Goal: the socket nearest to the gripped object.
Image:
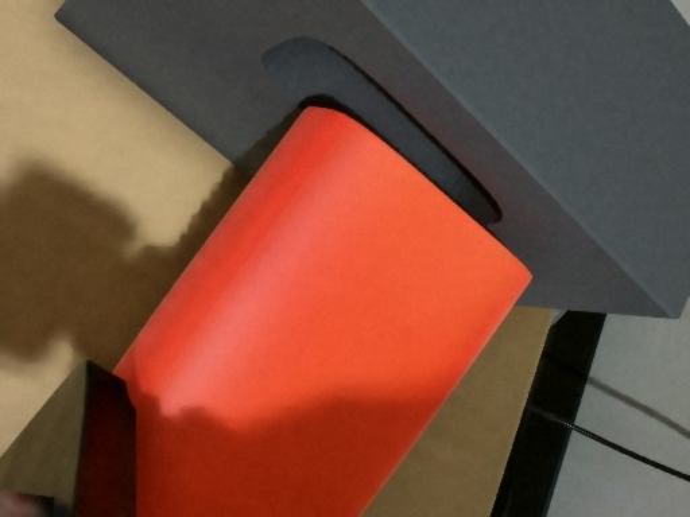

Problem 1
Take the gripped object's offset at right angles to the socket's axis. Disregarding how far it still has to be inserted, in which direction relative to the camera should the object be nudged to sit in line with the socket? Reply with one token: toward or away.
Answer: away
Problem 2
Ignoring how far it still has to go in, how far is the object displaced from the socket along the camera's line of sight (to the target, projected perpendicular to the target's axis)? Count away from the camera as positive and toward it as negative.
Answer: -1.6 mm
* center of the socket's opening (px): [383, 141]
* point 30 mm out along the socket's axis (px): [279, 311]
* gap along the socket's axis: 4.6 mm
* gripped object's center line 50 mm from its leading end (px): [216, 480]
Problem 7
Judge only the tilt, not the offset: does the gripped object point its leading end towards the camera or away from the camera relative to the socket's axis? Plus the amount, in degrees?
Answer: towards, 12°
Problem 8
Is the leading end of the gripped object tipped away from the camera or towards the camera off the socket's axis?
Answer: towards
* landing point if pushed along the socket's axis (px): [437, 168]
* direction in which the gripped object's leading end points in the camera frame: [0.59, -0.81, 0.07]
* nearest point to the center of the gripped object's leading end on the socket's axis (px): [368, 166]
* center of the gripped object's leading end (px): [423, 193]
